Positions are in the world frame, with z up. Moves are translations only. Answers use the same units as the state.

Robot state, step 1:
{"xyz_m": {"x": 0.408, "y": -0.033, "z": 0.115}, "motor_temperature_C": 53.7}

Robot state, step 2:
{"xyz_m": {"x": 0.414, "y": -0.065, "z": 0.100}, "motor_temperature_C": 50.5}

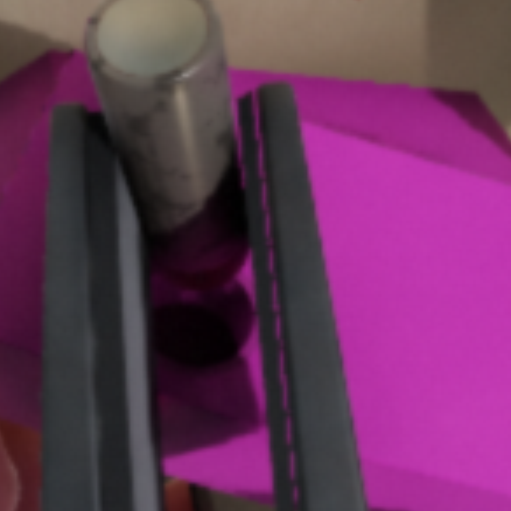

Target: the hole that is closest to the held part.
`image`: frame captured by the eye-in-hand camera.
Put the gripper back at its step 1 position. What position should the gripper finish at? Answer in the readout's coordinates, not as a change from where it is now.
{"x": 0.408, "y": -0.033, "z": 0.115}
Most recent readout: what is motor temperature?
50.5 C
